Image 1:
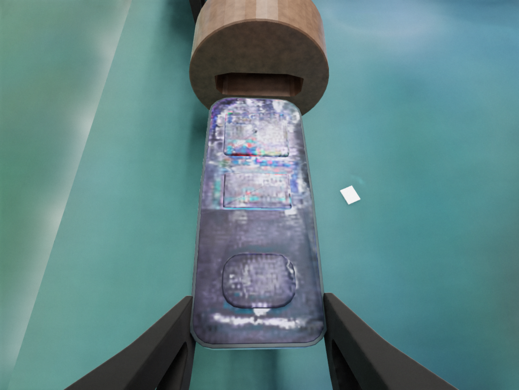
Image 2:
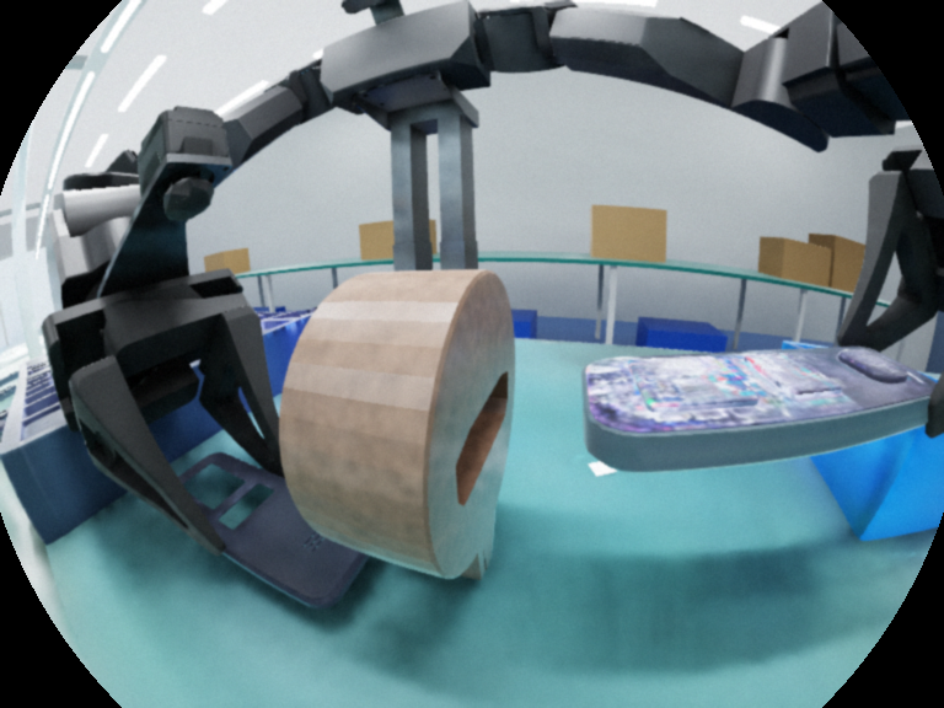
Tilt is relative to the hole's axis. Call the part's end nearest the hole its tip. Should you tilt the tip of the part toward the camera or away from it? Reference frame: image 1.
toward
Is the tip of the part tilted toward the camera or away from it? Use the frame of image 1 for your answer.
away
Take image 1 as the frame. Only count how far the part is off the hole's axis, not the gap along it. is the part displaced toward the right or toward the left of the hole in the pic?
toward the left
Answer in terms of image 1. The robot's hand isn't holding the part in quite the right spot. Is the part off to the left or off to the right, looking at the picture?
It's off to the left.
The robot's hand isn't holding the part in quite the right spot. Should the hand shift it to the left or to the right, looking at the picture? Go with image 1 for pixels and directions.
It should shift it to the right.
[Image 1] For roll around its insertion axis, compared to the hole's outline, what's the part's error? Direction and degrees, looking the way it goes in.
Clockwise 2°
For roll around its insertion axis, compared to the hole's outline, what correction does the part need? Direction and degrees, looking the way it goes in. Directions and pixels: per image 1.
Counterclockwise 2°
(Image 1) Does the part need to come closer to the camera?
No.
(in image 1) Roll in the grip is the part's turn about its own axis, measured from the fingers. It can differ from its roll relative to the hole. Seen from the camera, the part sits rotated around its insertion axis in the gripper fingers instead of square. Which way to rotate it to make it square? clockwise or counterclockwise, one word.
counterclockwise
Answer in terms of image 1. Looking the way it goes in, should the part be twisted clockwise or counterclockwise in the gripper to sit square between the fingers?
It should be twisted counterclockwise in the gripper.
